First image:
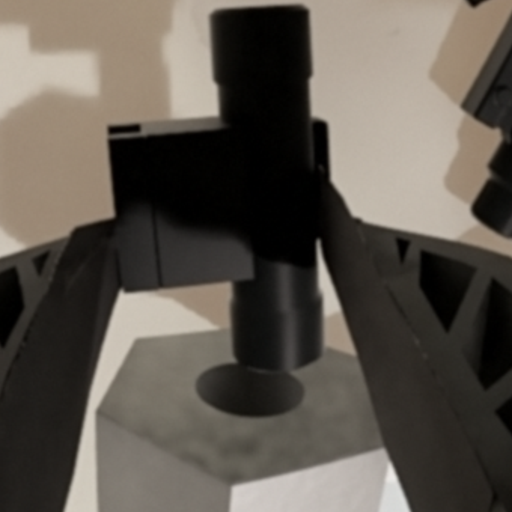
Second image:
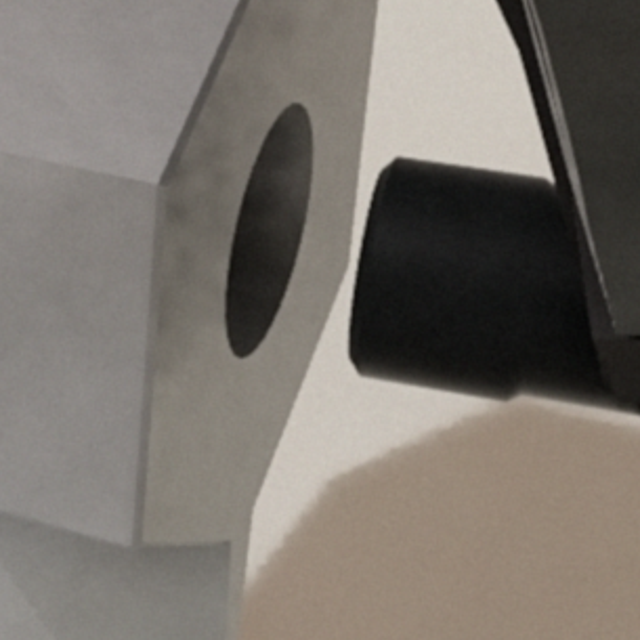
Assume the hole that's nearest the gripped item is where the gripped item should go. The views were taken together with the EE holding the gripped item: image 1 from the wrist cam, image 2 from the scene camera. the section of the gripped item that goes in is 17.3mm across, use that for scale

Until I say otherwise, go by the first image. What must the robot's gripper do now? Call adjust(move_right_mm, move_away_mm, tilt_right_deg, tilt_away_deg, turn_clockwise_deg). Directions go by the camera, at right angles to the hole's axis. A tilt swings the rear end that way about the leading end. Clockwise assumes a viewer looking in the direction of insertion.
adjust(-4.8, 1.5, 8, -1, 0)
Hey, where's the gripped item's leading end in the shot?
(279,353)
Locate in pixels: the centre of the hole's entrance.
(250,388)
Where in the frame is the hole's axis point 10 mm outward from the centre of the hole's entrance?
(254,344)
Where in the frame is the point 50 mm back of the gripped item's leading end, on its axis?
(263,88)
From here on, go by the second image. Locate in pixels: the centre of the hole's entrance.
(270,231)
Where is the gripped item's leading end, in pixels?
(366,264)
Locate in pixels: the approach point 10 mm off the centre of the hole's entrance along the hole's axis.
(392,257)
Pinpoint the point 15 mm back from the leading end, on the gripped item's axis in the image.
(567,296)
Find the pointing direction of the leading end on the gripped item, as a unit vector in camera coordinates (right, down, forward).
[-0.93, -0.16, 0.34]
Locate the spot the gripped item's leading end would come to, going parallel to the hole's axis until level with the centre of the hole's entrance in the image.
(252,239)
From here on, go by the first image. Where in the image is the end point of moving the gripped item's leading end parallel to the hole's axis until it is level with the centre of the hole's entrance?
(274,394)
